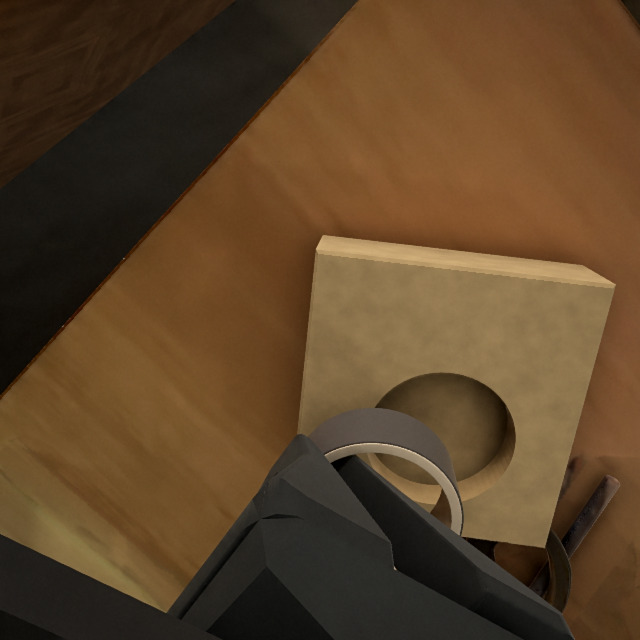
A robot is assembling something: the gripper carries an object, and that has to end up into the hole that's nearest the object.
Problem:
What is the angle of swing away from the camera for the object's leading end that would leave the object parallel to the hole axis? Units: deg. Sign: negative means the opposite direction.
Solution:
1
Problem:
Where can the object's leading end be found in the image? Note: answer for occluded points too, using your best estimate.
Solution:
(373, 478)
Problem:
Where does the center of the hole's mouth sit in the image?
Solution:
(439, 441)
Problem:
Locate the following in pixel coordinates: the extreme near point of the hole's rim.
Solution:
(432, 372)
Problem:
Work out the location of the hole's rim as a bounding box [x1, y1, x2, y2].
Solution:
[365, 372, 515, 504]
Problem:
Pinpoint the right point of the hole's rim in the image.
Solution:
(515, 434)
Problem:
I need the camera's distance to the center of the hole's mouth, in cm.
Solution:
18.2 cm
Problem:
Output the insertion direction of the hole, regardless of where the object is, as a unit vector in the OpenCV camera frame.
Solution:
[0.08, -0.30, 0.95]
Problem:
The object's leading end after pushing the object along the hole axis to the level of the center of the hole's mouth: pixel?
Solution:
(373, 446)
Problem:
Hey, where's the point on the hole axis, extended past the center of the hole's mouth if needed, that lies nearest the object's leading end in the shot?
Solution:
(446, 472)
